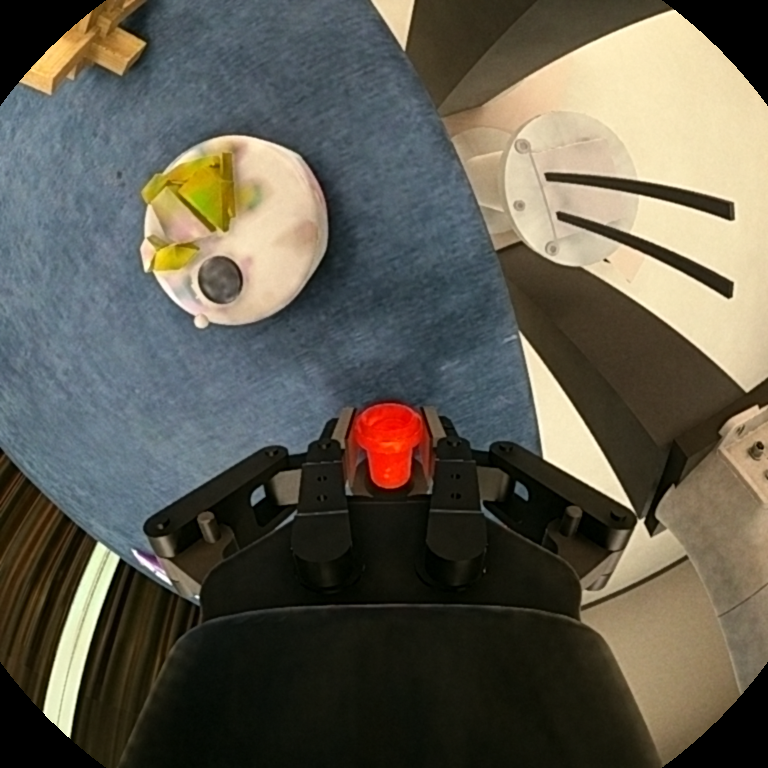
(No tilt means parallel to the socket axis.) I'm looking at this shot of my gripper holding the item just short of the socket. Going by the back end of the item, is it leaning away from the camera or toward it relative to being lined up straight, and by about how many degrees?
Away from the camera, 11°
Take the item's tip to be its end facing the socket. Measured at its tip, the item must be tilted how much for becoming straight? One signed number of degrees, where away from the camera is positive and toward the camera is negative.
+11°
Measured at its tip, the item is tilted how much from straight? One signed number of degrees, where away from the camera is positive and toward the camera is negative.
-11°
